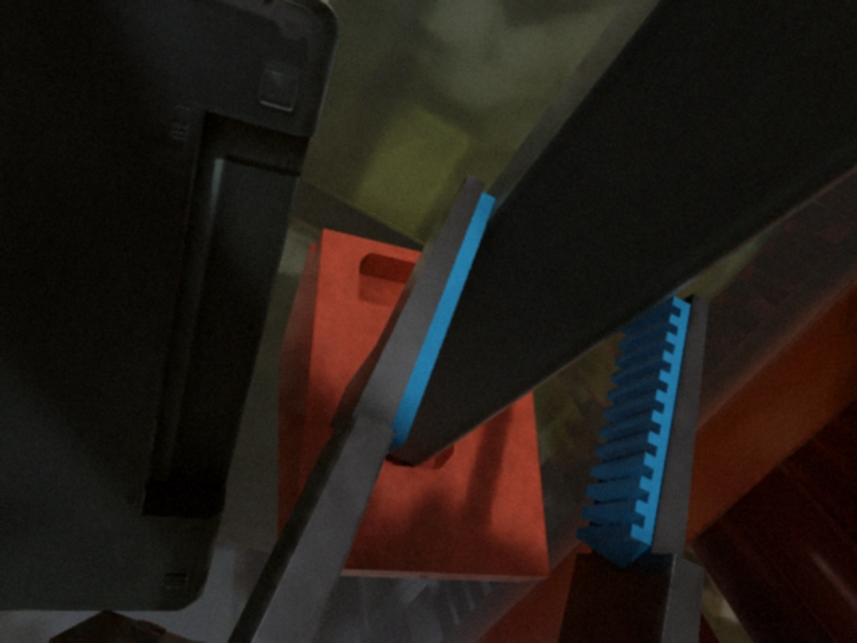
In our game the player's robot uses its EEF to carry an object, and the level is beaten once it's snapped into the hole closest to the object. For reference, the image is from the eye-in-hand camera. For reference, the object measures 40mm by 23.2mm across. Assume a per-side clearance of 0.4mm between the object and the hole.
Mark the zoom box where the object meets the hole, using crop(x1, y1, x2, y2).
crop(240, 150, 710, 620)
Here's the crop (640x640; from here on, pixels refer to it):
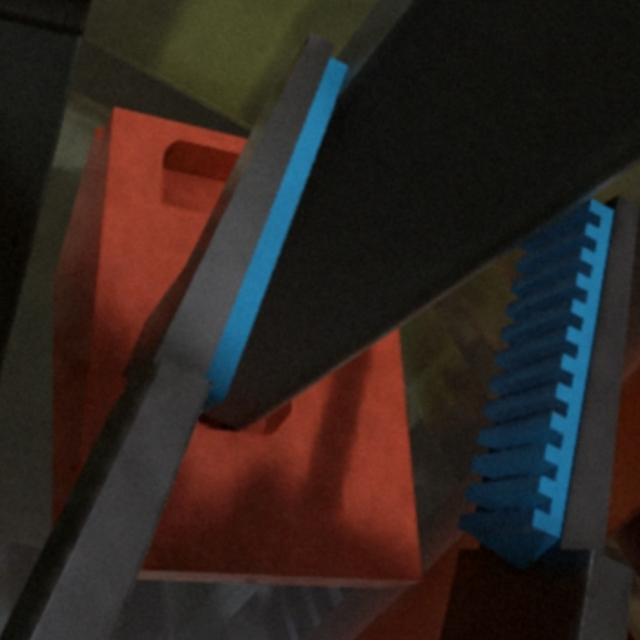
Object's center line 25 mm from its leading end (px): [240, 337]
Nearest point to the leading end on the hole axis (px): [232, 378]
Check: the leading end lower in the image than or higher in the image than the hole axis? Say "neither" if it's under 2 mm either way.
neither
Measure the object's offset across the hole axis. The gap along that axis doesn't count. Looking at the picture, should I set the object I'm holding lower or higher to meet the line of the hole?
lower
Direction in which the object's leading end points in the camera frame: [-0.37, 0.44, 0.82]
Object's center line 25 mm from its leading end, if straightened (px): [243, 337]
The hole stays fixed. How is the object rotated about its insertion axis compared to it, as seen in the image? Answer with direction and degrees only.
clockwise 18.3 degrees
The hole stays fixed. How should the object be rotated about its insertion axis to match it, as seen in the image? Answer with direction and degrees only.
counterclockwise 18.3 degrees
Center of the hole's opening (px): [223, 386]
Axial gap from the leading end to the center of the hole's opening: 7 mm
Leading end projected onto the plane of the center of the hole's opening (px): [198, 377]
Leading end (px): [207, 369]
